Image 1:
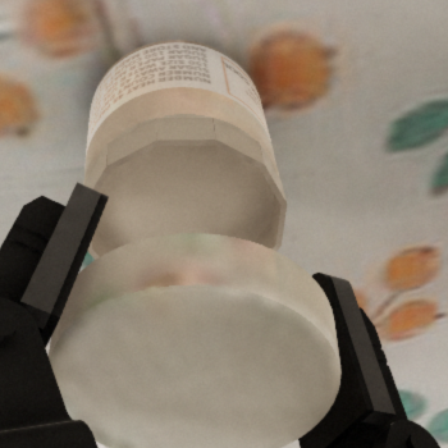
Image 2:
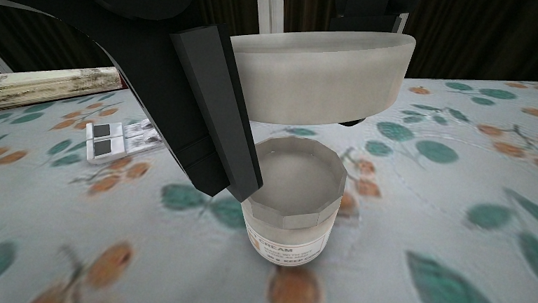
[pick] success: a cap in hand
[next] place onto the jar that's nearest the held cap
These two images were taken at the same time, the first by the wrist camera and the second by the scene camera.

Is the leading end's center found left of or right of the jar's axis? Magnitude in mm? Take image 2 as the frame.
right, 0.6 mm

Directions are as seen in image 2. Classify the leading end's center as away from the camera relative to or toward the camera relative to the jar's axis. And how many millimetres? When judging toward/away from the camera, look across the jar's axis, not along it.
toward, 0.4 mm

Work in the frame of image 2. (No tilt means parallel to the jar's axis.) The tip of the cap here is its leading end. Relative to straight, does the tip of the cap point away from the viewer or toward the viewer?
toward

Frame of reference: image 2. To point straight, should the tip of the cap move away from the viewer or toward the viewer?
away
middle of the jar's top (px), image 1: x=184, y=227
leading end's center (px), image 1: x=194, y=338
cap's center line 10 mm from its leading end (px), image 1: x=194, y=378
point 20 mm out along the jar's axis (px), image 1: x=189, y=285
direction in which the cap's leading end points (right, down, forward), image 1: [0.00, -0.71, 0.70]
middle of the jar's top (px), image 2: x=289, y=166
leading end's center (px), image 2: x=295, y=85
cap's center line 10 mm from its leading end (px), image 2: x=296, y=49
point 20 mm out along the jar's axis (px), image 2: x=291, y=128
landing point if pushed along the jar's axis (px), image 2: x=290, y=167
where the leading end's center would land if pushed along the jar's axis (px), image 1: x=185, y=225
